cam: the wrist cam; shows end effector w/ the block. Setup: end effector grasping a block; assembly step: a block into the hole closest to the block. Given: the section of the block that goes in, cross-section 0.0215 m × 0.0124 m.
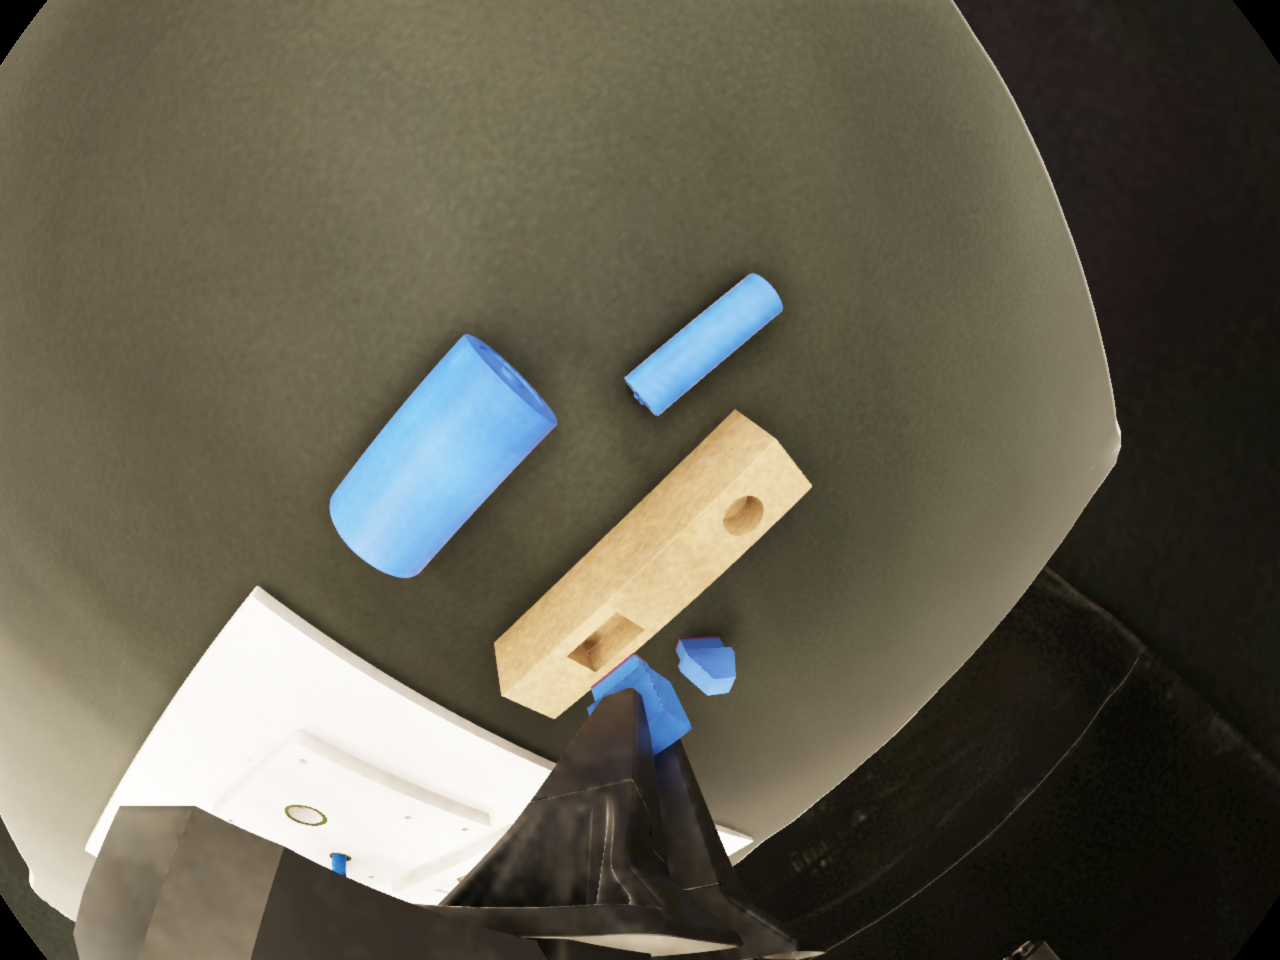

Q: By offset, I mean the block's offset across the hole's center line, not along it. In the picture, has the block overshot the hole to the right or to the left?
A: It has overshot to the right.

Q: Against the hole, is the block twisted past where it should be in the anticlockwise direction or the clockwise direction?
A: clockwise

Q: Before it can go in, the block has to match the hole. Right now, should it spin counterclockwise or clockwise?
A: counterclockwise

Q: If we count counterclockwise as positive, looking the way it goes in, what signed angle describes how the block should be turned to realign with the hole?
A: 3°

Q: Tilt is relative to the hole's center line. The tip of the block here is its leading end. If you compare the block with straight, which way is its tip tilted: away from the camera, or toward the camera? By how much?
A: Away from the camera, 5 degrees

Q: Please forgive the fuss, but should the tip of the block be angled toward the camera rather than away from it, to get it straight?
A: Yes

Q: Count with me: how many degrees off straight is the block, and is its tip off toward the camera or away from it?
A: 5 degrees, away from the camera.

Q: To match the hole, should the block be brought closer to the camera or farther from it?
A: Farther

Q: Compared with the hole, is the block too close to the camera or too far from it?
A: Too close

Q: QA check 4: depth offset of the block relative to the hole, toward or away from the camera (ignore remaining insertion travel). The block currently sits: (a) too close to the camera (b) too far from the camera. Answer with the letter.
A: a
